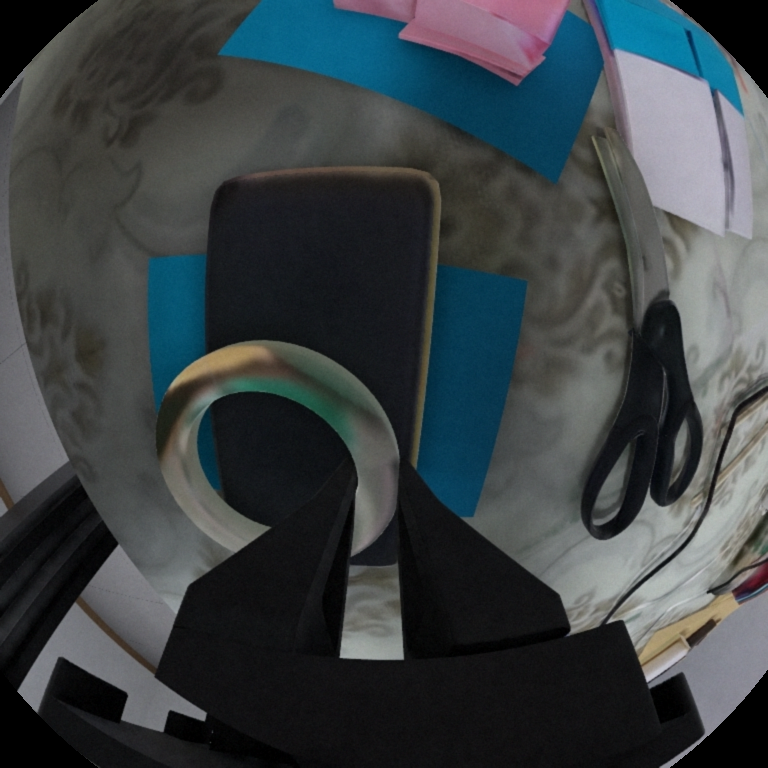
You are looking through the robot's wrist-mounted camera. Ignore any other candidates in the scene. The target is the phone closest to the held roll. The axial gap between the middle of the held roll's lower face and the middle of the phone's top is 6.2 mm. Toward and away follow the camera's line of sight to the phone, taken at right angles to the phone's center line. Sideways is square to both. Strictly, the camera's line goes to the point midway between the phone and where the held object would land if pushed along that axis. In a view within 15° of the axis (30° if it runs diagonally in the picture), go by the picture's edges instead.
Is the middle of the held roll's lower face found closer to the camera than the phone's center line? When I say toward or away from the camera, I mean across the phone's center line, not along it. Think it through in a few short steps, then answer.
Leading end at [273, 465], phone at [305, 407]
Gap along the axis ≈ 6.2 mm
Pushed straight on, it lands at [277, 457]
Its miss has a component of 56.7 px farther from the camera
Scale that way ≈ 2.3 px/mm
Offset = 56.7 / 2.3 = 24.7 mm
So: No
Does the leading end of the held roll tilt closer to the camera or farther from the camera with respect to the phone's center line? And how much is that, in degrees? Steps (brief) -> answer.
Leading end at [273, 465]
10 mm back along its center line: [265, 480]
If it were straight, that would be at [265, 480]
The difference has a component of 0.3 px closer to the camera
At about 2.15 px/mm, that's 0.3 / 2.15 = 0.1 mm
Its back end leans asin(0.1 / 10) = 1° that way, so its leading end points farther from the camera
So: Farther, 1 deg
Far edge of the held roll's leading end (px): [237, 535]
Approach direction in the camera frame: [0.00, -0.31, 0.95]
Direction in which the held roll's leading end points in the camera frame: [-0.01, -0.30, 0.95]
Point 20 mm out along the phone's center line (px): [291, 432]
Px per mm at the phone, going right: 2.8
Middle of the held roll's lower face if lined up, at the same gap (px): [301, 414]
